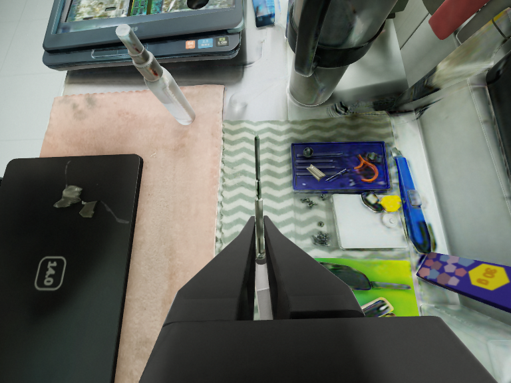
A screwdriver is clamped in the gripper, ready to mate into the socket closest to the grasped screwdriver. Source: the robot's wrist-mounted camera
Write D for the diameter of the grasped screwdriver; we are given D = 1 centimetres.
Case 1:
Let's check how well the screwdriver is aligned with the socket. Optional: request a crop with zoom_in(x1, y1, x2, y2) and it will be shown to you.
zoom_in(210, 190, 310, 290)
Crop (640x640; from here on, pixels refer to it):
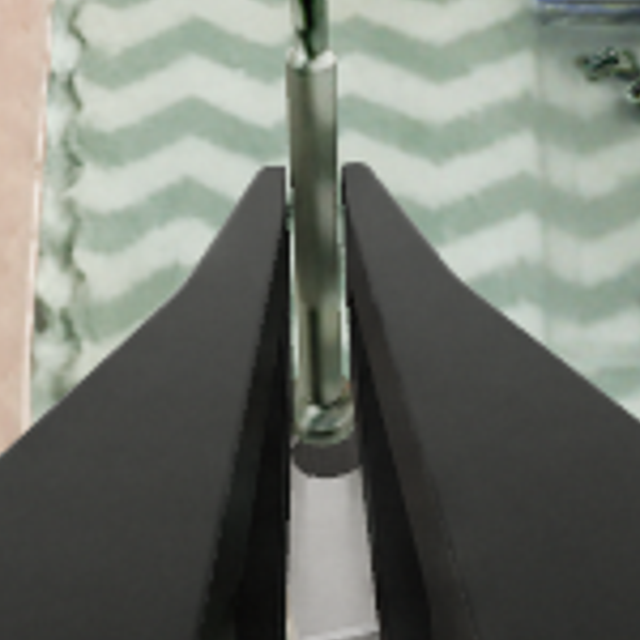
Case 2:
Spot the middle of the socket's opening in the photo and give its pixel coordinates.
[330, 451]
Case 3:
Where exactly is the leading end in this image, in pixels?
[321, 417]
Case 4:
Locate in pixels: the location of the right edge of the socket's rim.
[369, 446]
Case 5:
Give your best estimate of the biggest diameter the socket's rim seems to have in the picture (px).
79 px
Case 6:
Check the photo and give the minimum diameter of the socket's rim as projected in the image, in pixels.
51 px
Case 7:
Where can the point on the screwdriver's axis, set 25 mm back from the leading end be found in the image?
[317, 286]
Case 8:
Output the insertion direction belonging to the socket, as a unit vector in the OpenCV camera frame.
[0.12, 0.97, 0.19]
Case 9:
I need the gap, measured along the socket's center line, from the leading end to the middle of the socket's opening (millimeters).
8.4 mm
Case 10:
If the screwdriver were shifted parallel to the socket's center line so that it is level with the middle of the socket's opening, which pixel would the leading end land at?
[328, 471]
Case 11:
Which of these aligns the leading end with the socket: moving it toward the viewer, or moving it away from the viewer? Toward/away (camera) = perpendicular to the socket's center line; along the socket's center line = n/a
away
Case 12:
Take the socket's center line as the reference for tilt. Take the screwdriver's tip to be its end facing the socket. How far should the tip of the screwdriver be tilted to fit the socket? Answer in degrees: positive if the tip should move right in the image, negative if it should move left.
+4°
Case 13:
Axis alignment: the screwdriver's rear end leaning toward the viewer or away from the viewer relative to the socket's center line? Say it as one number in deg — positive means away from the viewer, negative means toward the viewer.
-18
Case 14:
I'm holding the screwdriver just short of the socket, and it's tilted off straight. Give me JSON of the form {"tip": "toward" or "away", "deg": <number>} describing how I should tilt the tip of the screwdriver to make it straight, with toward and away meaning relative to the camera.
{"tip": "toward", "deg": 18}
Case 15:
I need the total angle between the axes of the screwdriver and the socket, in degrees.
19°
